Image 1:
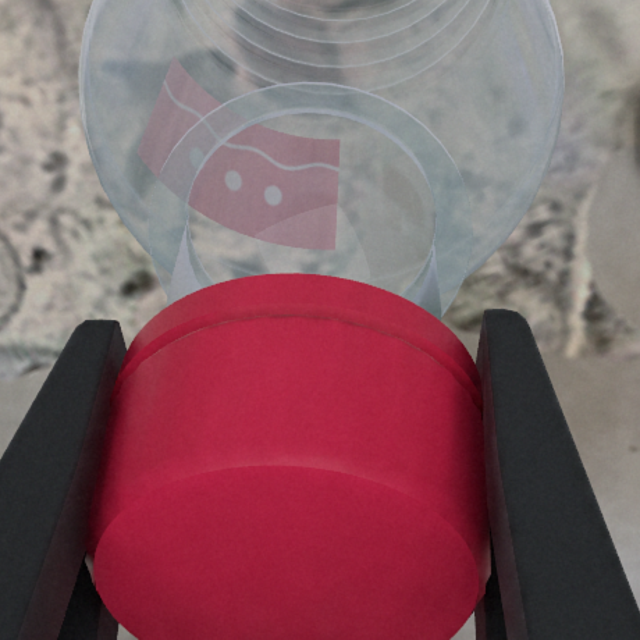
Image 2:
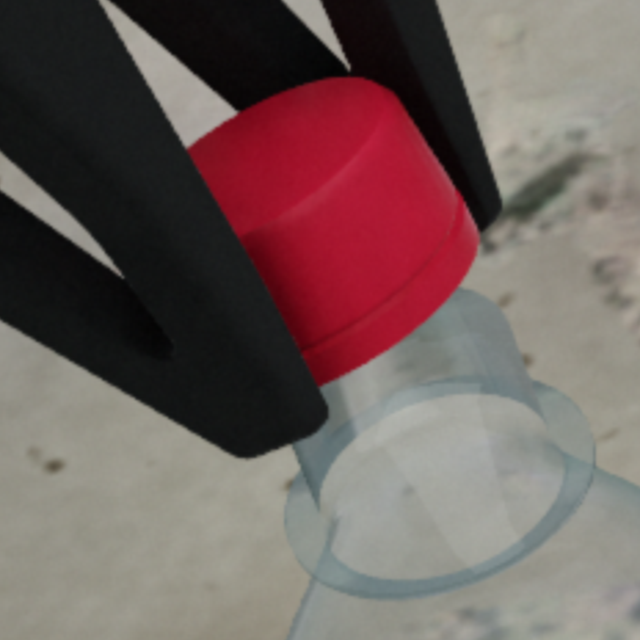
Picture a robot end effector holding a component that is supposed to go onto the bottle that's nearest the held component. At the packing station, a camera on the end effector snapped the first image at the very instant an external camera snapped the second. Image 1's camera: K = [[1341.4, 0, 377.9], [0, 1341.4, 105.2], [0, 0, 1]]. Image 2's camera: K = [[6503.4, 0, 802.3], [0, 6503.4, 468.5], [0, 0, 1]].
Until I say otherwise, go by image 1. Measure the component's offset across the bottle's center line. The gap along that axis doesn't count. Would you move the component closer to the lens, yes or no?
Yes
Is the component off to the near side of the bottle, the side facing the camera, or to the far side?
far
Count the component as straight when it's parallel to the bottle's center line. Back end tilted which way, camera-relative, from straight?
Away from the camera.
